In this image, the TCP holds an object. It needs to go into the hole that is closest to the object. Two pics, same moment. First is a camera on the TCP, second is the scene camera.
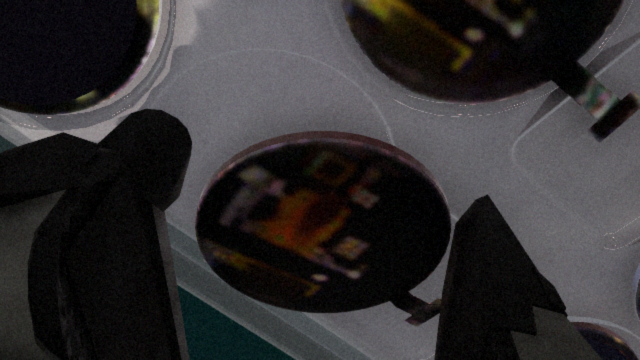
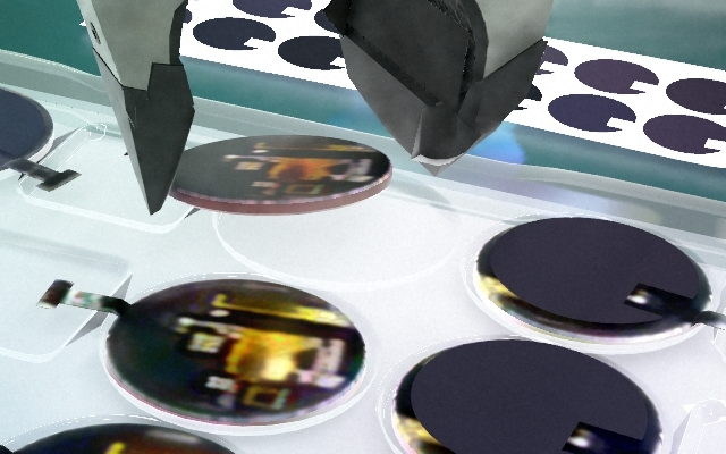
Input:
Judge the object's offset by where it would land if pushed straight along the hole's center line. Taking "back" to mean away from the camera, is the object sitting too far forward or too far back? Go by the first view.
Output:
too far back

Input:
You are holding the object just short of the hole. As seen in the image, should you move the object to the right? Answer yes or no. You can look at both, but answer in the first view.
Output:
No

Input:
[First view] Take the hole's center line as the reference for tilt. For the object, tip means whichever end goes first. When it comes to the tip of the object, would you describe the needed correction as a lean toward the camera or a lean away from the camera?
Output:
Away

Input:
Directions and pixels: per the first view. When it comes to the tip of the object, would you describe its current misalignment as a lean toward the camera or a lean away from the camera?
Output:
Toward
